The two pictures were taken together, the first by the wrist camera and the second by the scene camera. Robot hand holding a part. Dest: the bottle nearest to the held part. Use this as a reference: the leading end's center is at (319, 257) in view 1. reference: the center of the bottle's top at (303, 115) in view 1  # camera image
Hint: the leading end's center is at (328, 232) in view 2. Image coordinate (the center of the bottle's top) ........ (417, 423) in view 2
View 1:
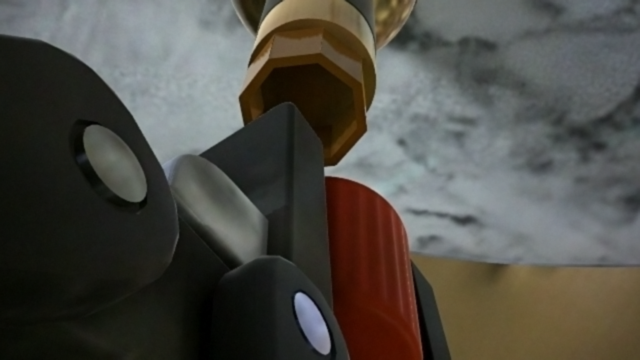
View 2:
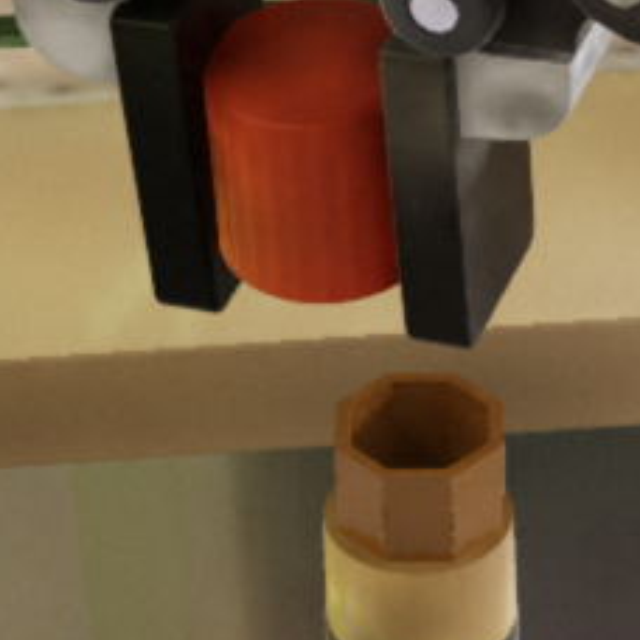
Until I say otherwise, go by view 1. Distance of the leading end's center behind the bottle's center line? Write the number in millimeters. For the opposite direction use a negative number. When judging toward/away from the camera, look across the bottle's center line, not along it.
10.3

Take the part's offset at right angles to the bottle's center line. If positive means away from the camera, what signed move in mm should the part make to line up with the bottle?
-10.3 mm

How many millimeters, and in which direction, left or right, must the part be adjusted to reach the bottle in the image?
3.8 mm, left

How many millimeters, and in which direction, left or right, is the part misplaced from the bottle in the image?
3.8 mm, right

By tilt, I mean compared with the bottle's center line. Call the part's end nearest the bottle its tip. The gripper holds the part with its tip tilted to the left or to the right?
The tip is tilted to the left.
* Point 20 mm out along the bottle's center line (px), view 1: (294, 183)
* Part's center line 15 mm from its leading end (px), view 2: (314, 116)
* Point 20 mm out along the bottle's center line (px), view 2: (412, 270)
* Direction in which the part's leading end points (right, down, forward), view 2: [0.06, 0.73, 0.69]
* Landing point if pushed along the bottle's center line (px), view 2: (336, 385)
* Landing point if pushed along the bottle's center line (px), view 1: (323, 180)

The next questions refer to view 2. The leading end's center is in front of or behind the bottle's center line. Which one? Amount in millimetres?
7.1 mm behind

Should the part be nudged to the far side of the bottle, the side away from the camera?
No
